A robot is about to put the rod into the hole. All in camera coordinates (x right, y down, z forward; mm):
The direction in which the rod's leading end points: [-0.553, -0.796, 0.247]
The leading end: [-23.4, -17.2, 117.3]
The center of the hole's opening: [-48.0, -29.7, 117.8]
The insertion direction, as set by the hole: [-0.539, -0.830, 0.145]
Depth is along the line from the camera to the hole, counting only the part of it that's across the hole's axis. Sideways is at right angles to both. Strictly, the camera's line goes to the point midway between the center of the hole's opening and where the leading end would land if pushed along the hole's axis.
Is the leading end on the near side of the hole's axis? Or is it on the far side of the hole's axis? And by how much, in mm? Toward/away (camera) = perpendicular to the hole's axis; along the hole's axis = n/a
1 mm to the far side
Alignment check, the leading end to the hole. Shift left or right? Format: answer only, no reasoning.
Left
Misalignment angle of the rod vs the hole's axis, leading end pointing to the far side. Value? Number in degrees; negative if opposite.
6.2
